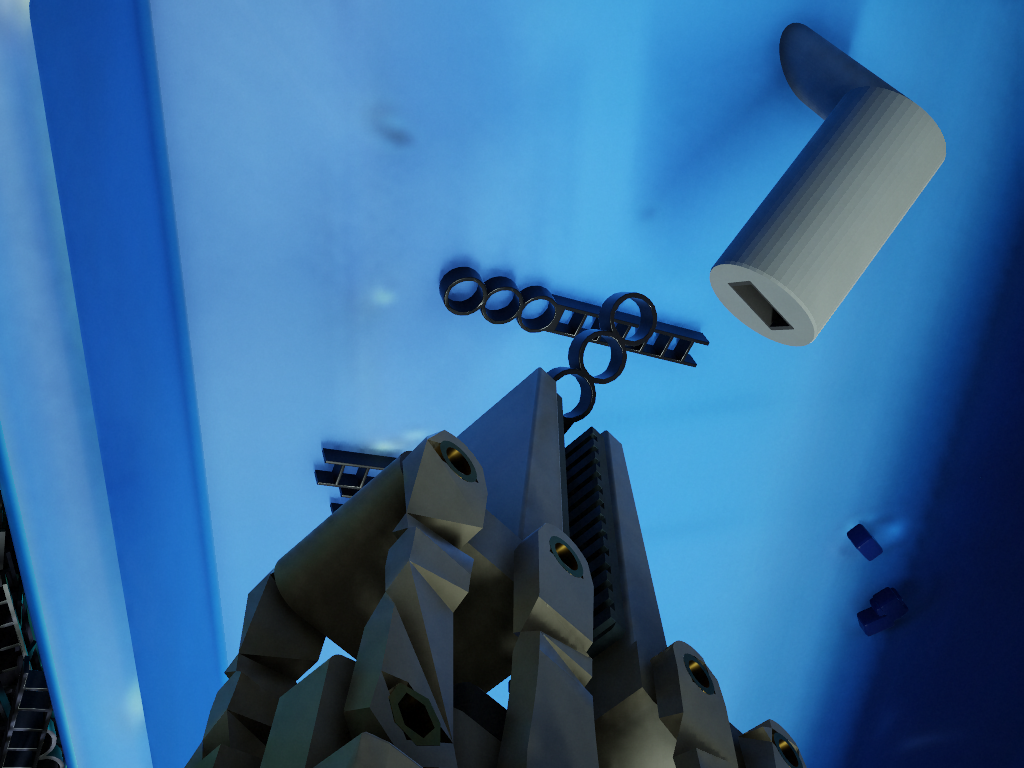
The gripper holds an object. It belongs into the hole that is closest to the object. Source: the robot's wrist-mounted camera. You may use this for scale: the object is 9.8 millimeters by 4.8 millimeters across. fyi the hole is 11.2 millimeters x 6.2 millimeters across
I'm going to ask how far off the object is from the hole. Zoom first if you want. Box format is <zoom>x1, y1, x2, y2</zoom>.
<zoom>430, 150, 810, 530</zoom>
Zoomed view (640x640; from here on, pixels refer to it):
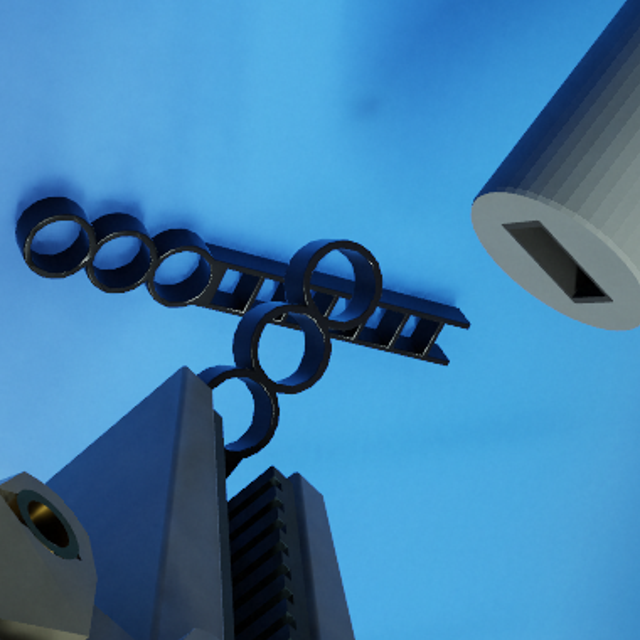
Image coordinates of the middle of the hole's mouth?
(557, 262)
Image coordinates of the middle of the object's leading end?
(360, 250)
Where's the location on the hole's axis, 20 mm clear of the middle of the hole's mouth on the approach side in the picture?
(452, 402)
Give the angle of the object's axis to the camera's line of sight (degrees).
73°
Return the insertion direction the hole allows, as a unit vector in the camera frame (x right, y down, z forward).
[0.60, -0.76, 0.25]
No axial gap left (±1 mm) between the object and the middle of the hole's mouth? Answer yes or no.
no
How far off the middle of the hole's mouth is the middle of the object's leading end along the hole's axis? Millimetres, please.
11.4 mm
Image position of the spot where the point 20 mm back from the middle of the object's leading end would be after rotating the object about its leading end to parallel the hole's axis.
(252, 389)
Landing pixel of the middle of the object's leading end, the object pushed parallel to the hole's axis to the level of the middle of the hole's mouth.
(420, 174)
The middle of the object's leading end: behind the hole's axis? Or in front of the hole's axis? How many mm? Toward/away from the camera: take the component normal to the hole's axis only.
behind, 2.6 mm
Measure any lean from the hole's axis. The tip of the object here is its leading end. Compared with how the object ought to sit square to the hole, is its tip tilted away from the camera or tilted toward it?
Toward it
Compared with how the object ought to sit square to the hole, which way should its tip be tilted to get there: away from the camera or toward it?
Away from the camera
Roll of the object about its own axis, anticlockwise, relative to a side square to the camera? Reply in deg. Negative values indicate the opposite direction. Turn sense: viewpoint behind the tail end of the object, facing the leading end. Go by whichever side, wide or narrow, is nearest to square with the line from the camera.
-23
